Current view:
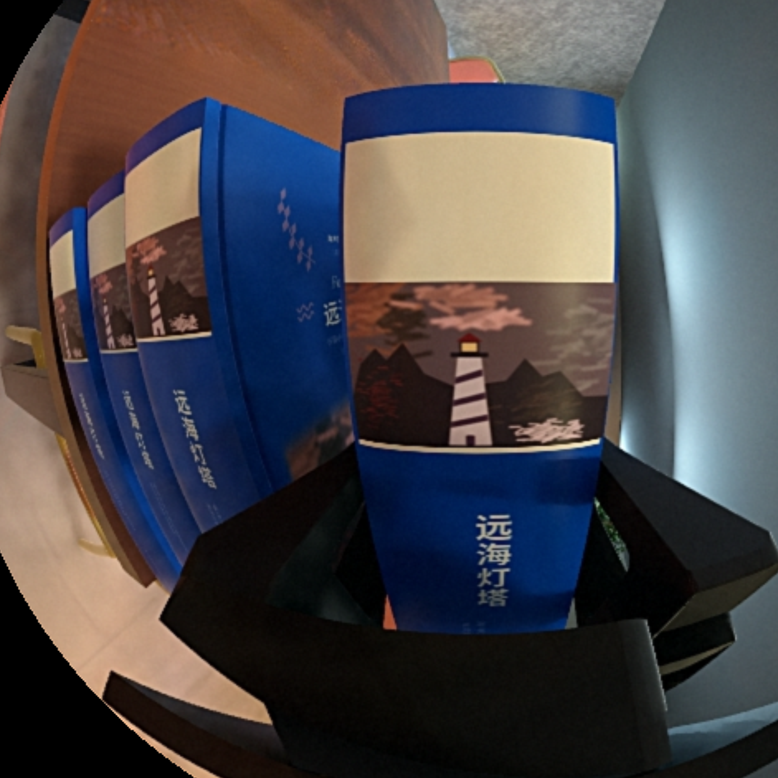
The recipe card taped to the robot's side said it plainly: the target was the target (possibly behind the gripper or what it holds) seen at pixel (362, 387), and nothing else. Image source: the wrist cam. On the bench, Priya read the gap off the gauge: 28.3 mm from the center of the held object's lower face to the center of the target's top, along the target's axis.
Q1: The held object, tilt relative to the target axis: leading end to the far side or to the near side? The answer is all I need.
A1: near side
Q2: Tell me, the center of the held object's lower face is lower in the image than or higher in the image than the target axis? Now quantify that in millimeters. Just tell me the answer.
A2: lower, 22 mm
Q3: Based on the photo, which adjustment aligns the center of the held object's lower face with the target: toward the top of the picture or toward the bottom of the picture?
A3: up
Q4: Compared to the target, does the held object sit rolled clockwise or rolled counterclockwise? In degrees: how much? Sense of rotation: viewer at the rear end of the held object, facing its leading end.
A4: counterclockwise, 1°
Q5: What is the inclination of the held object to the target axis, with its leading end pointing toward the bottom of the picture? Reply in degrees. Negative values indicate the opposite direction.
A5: -1
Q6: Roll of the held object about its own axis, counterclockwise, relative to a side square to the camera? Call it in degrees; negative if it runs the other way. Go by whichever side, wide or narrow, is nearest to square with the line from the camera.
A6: 29
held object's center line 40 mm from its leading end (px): (516, 440)
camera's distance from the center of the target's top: 17.0 cm
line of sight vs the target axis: 61°
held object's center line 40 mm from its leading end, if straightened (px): (516, 439)
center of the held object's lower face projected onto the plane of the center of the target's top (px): (362, 437)
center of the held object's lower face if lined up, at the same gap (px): (420, 387)
